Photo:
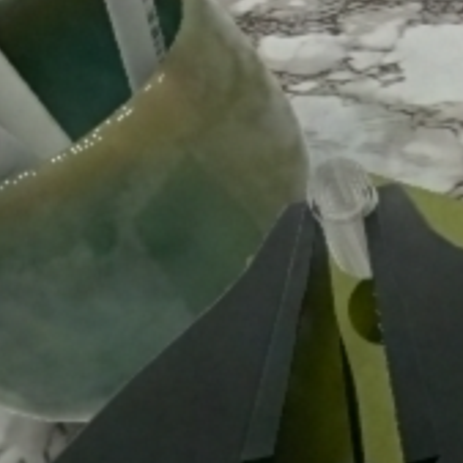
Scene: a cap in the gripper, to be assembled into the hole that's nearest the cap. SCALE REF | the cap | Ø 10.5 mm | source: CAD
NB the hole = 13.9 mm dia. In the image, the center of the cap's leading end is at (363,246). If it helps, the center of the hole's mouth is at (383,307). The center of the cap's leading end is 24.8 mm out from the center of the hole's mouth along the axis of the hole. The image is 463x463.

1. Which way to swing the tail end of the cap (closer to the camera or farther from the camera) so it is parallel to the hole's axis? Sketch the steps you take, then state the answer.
Leading end at (363,246)
30 mm back along its center line: (346,208)
If it were straight, that would be at (337,162)
The difference has a component of 43.7 px closer to the camera
At about 6.28 px/mm, that's 43.7 / 6.28 = 7.0 mm
Its tail end leans asin(7.0 / 30) = 13° that way, so its leading end points farther from the camera
So: Farther

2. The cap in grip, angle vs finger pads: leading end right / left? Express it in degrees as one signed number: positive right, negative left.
0

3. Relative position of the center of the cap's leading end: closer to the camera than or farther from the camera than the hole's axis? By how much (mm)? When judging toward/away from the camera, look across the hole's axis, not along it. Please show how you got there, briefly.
Leading end at (363,246), hole at (383,307)
Gap along the axis ≈ 24.8 mm
Pushed straight in, it lands at (379,299)
Its miss has a component of 8.9 px farther from the camera
Scale that way ≈ 5.21 px/mm
Offset = 8.9 / 5.21 = 1.7 mm
So: Farther, 1.7 mm
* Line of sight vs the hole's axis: 21°
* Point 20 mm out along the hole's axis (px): (370,266)
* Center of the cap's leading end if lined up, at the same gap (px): (367,255)
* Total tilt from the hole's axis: 13°
